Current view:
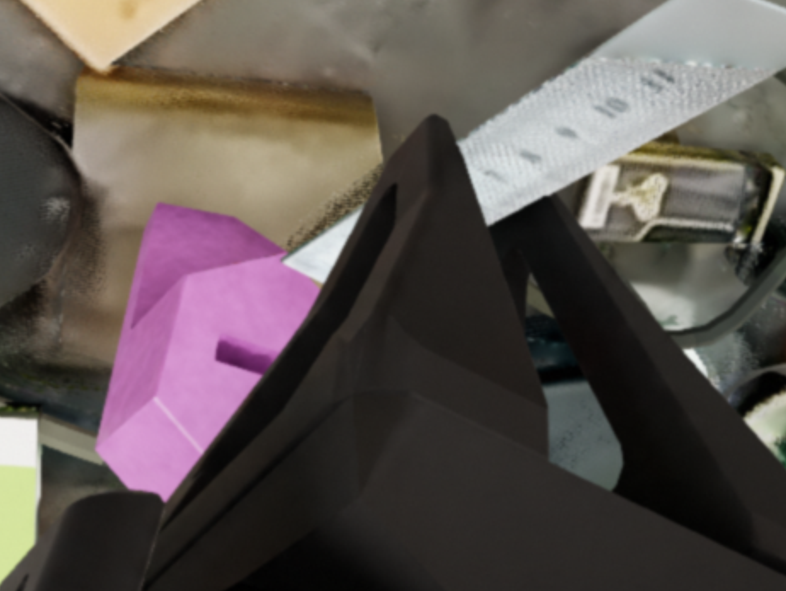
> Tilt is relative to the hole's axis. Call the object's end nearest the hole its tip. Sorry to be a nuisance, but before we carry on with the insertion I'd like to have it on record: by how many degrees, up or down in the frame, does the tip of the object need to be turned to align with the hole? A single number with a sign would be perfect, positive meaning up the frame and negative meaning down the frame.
-5°

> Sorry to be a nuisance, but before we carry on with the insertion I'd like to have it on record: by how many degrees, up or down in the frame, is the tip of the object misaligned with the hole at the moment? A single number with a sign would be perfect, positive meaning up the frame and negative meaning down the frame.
+5°

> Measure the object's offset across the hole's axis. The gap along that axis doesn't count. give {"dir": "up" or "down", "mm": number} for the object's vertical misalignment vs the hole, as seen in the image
{"dir": "up", "mm": 6.8}

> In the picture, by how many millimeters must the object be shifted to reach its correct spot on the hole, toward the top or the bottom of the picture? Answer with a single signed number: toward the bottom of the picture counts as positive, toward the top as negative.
+6.8 mm

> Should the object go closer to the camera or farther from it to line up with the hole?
Closer

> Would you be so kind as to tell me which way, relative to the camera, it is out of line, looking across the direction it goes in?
Away from the camera

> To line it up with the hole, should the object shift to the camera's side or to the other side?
the camera's side

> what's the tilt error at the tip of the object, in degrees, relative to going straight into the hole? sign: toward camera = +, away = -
-8°

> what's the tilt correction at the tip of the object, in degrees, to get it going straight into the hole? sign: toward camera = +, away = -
+8°

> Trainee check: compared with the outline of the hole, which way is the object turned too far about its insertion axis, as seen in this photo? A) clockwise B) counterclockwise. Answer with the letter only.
A

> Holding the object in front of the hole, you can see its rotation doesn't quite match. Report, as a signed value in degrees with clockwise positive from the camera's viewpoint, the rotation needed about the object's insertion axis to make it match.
-7 degrees
